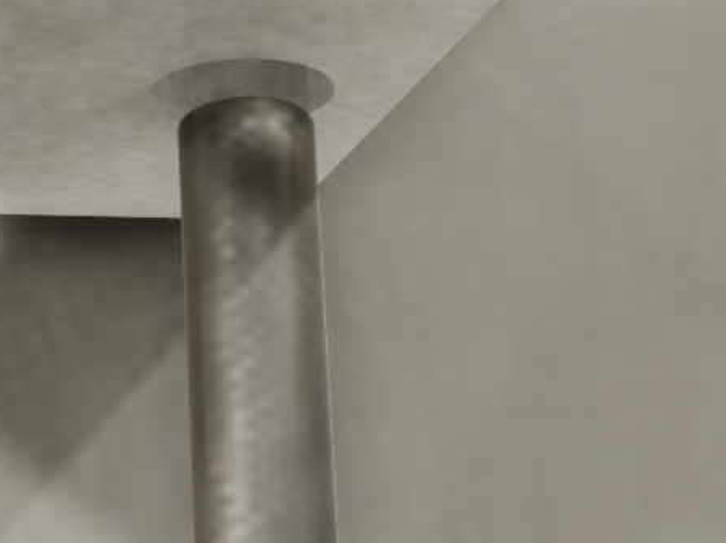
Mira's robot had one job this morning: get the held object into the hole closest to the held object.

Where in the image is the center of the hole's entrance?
x=241, y=94

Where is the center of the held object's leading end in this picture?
x=245, y=120

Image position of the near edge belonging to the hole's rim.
x=239, y=58

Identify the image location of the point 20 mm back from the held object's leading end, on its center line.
x=257, y=364

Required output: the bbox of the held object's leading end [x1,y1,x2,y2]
[177, 90, 313, 147]

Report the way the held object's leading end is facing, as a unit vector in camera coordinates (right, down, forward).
[-0.05, -0.99, 0.16]

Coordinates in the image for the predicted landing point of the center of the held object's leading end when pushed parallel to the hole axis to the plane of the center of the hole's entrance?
x=243, y=82

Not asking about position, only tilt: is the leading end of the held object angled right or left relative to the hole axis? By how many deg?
0°

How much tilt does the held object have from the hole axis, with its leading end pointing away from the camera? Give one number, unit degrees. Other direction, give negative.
5

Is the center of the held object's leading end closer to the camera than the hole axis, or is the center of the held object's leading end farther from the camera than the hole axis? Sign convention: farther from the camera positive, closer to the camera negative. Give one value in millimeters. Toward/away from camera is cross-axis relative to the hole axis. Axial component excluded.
-2.6

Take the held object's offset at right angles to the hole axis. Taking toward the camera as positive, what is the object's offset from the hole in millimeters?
2.6 mm
